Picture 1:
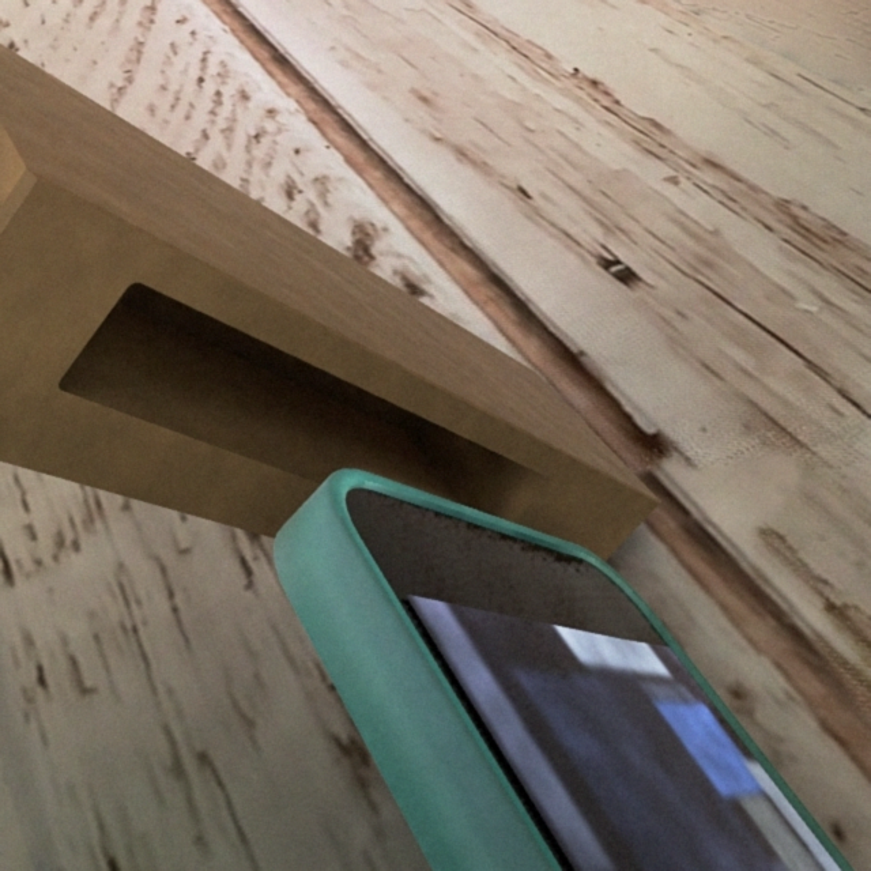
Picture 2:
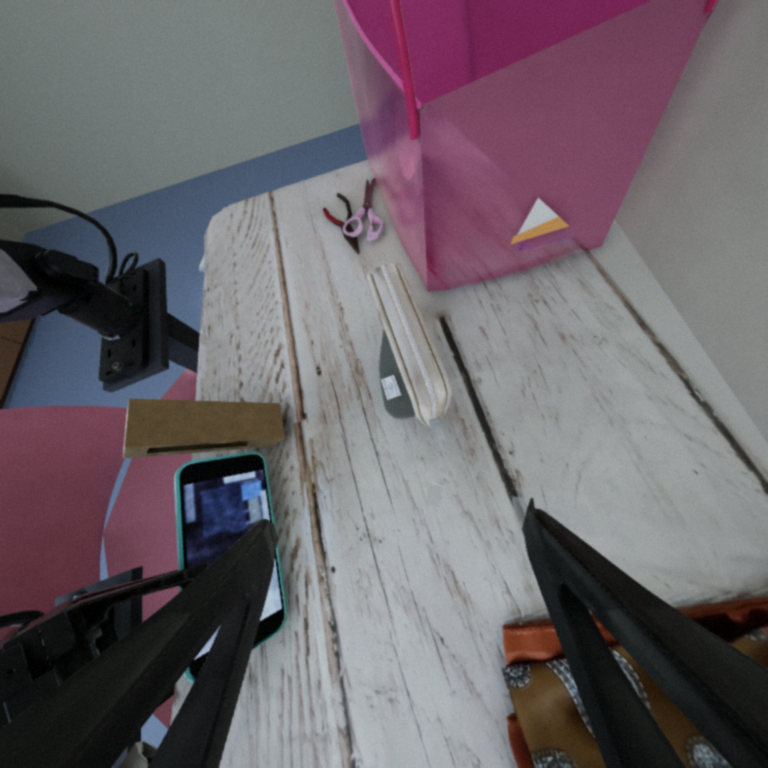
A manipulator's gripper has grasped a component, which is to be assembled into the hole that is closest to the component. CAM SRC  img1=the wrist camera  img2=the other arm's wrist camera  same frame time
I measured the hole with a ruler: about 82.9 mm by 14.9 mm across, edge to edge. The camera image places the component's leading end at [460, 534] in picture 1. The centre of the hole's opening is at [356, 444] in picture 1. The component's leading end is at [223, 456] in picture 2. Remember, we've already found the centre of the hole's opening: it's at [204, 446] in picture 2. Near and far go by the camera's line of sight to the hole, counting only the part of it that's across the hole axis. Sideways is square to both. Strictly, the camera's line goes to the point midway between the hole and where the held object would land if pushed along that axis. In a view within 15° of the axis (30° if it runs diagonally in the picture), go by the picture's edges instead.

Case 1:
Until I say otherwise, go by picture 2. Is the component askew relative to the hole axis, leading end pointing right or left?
Left
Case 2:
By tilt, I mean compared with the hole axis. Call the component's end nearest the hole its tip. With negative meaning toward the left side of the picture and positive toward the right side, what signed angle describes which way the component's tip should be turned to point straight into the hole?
+2.4°
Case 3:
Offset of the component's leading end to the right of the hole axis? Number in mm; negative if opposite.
+15.4
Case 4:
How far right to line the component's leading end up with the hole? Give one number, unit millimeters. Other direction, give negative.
-15.4
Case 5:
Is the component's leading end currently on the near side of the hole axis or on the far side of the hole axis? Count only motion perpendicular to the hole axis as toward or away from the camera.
Far side
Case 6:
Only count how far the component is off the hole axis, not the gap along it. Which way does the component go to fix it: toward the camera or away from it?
Toward the camera, 5.6 mm.
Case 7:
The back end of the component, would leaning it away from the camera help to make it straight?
No
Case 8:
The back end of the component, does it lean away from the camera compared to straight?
Yes
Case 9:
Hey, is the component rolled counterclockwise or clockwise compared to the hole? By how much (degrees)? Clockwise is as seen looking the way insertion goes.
0.2 deg clockwise
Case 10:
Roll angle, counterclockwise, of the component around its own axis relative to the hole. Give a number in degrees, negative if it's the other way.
-0.2
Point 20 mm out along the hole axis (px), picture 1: [429, 545]
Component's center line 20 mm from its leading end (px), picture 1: [537, 648]
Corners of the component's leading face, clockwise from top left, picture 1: [335, 457], [589, 545], [546, 586], [279, 518]
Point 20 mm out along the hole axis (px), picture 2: [204, 467]
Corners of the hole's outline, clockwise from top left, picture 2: [148, 448], [252, 441], [247, 445], [146, 453]
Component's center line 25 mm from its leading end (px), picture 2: [225, 482]
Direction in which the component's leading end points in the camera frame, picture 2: [-0.27, -0.92, 0.29]
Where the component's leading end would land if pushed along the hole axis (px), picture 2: [222, 446]
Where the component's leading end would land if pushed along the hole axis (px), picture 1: [421, 484]
